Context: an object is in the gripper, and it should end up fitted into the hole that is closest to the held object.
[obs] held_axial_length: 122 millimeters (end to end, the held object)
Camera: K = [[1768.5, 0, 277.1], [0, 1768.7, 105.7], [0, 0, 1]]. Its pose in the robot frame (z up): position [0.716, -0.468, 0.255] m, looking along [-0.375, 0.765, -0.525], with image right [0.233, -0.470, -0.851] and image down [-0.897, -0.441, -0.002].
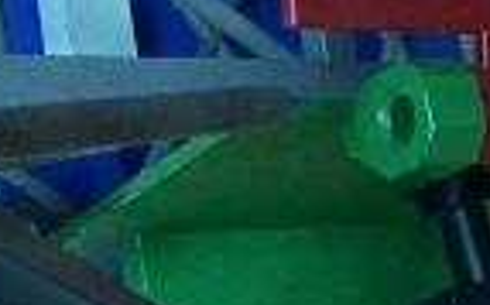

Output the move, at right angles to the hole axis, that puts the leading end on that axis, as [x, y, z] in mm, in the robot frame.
[-3.5, 1.9, 0.0]

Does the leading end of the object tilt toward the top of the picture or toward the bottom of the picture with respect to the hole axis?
up

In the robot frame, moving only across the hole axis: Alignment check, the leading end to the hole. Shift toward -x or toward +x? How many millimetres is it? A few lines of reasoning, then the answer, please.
Move toward the bottom of the picture ≈ 2.3 mm, along [-0.90, -0.44, 0.00]
Move further from the camera ≈ 3.3 mm, along [-0.44, 0.90, 0.00]
x: 2.3 × -0.9 + 3.3 × -0.44 = -3.5 mm
Final answer: -x, 3.5 mm

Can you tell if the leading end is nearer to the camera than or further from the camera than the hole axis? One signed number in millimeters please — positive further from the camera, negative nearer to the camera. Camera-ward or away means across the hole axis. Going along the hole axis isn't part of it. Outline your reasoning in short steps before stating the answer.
Leading end at (293, 102), hole at (396, 119)
Gap along the axis ≈ 19.8 mm
Pushed straight in, it lands at (409, 103)
Its miss has a component of 13.1 px nearer to the camera
Scale that way ≈ 4.04 px/mm
Offset = 13.1 / 4.04 = 3.2 mm
Final answer: -3.2

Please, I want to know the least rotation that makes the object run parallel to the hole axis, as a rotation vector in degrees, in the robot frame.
[-26, -9, 0]

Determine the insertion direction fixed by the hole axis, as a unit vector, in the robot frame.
[0.00, 0.00, -1.00]

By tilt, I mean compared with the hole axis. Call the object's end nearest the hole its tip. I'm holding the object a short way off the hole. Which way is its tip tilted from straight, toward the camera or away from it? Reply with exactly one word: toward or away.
away
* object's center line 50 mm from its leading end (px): (70, 126)
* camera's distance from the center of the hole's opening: 25.8 cm
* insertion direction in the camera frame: [0.85, 0.00, 0.52]
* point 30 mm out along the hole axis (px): (217, 119)
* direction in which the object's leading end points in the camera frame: [0.52, -0.06, 0.85]
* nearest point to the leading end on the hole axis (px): (280, 119)
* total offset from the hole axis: 4.0 mm
